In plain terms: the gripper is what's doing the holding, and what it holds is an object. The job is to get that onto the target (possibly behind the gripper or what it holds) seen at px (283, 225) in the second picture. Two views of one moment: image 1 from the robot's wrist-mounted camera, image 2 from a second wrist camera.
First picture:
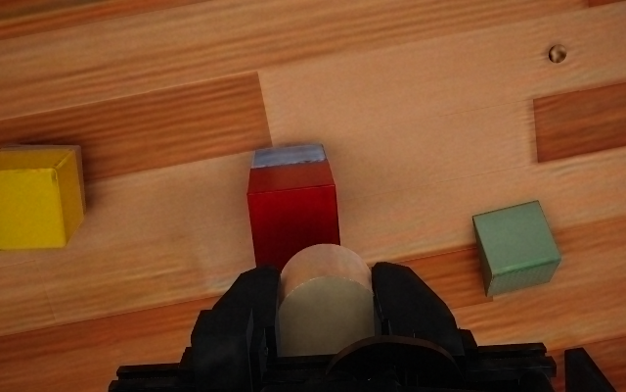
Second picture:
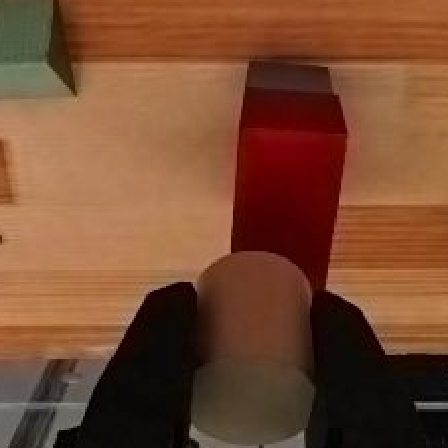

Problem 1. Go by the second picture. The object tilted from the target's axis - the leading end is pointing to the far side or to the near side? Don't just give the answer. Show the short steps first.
If it were straight, the object would be seen about 41° from end-on
It's seen about 46° from end-on
Its tail end leans 46 - 41 = 5° to the far side, so its leading end points to the near side
So: Near side
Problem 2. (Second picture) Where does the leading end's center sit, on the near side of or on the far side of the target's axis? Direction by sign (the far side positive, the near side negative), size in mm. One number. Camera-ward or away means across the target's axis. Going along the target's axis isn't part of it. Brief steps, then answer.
The second picture: leading end at (252, 293), target at (283, 225)
The first picture: leading end at (325, 288), target at (300, 271)
Let g be the gap along the axis, d the offset away from the second picture's camera, and s the offset to the right in the second picture
s ≈ -7.6 mm
In the second picture it looks 16.5 mm out along the axis: 0.56 g + 0.82 d + 0.03 s = 16.5
In the first picture it looks 5.9 mm out along the axis: 0.41 g - 0.91 d + 0.06 s = 5.9
Solving: g = 24.2 mm, d = 3.9 mm
So: 3.9
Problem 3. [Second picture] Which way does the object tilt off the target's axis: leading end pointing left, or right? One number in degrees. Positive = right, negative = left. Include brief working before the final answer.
Leading end at (252, 293)
30 mm back along its center line: (243, 403)
If it were straight, that would be at (245, 393)
The difference has a component of 2.2 px left
At about 4.9 px/mm, that's 2.2 / 4.9 = 0.4 mm
Its tail end leans asin(0.4 / 30) = 1° that way, so its leading end points right
So: 1
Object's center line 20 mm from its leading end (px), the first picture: (331, 313)
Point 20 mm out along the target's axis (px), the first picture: (302, 297)
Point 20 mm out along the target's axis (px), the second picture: (283, 270)
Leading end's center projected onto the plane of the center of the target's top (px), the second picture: (256, 236)
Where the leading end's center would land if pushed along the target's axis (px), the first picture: (320, 258)
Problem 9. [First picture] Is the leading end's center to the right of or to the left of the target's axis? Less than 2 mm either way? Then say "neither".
Right
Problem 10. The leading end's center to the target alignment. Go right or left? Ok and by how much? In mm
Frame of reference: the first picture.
7.5 mm left
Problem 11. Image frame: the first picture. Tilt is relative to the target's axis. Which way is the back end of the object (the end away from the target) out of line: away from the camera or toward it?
Toward it
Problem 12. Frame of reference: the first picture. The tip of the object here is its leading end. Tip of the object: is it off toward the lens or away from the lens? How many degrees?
Away from the lens, 5°
